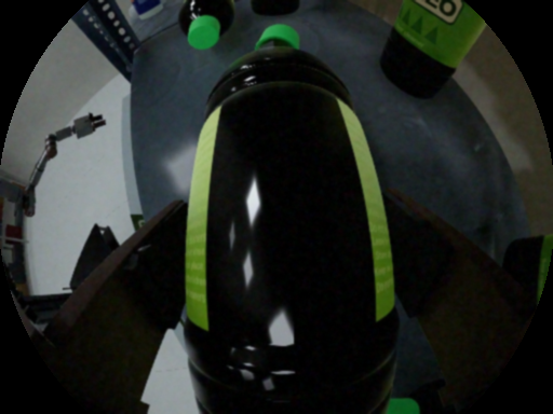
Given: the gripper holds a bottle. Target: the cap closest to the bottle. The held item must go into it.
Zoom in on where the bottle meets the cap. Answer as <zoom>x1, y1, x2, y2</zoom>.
<zoom>200, 0, 330, 130</zoom>
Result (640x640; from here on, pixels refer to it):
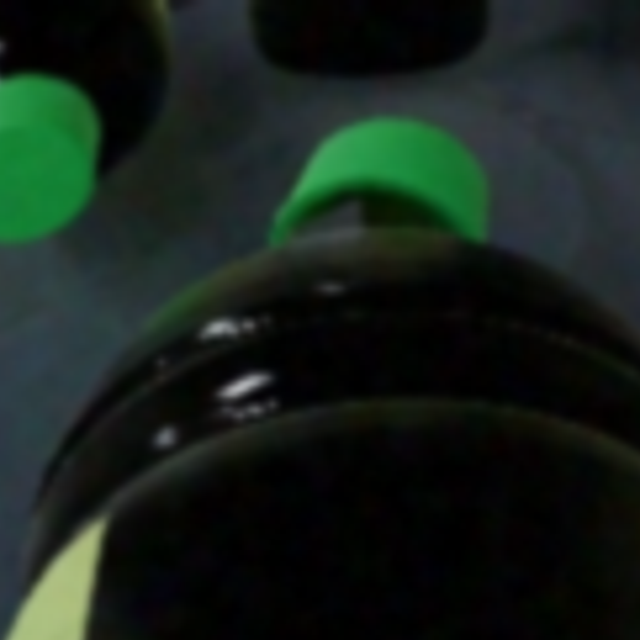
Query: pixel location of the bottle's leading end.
(366, 275)
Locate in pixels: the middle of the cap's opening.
(374, 263)
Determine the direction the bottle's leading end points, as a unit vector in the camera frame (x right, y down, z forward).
[-0.04, -0.95, 0.30]
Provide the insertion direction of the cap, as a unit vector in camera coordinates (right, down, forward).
[0.14, -0.97, 0.21]
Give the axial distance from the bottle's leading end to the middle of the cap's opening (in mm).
6.2 mm
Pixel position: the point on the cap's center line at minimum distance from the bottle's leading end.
(368, 284)
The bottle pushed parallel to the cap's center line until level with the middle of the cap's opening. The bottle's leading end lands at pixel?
(372, 254)
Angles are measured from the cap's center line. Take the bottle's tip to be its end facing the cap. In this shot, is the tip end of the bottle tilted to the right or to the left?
It's tilted to the left.
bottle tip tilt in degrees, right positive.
-9
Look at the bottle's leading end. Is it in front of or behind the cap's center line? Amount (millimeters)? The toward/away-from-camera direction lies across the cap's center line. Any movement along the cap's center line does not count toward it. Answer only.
In front, 1.4 mm
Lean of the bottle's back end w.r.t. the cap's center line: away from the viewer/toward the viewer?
Toward
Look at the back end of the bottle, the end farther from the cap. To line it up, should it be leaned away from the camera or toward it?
Away
